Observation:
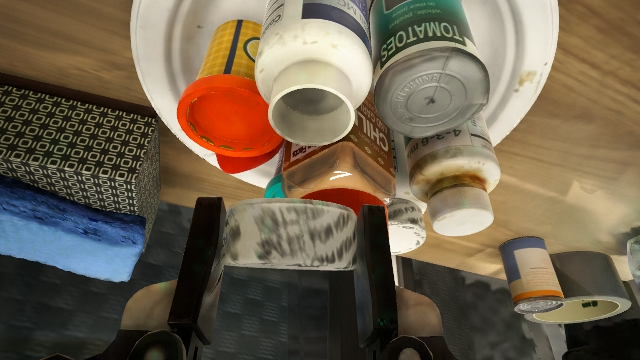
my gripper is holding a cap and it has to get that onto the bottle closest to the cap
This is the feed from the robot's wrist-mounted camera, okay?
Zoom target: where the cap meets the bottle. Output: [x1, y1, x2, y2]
[150, 50, 450, 350]
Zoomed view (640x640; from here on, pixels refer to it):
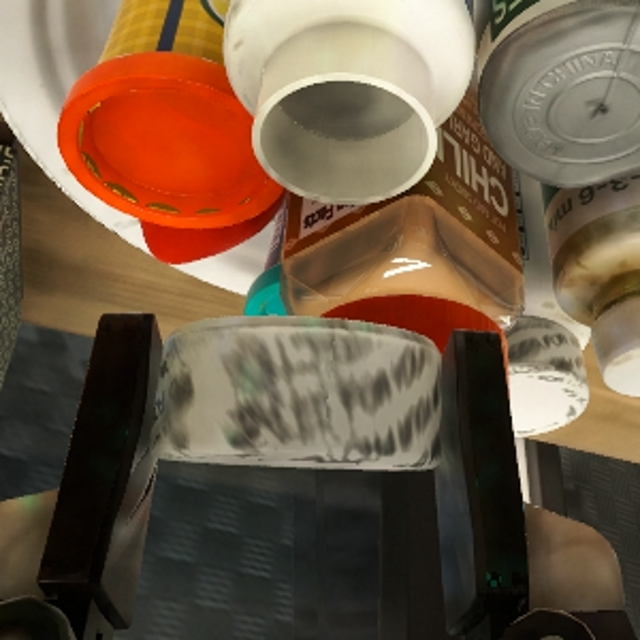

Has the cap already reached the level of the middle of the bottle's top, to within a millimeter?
no
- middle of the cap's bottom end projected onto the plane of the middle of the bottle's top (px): [319, 145]
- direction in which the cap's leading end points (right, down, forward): [0.04, -0.97, 0.26]
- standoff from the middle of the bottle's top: 38.1 mm

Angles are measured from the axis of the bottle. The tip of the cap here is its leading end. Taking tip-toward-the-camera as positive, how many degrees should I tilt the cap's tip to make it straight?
-20.0 degrees
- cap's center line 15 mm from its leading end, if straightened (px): [298, 438]
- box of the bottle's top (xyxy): [251, 73, 437, 205]
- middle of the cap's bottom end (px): [305, 340]
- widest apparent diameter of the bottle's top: 186 px
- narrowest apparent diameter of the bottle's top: 132 px
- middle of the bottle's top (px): [344, 145]
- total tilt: 20.0 degrees
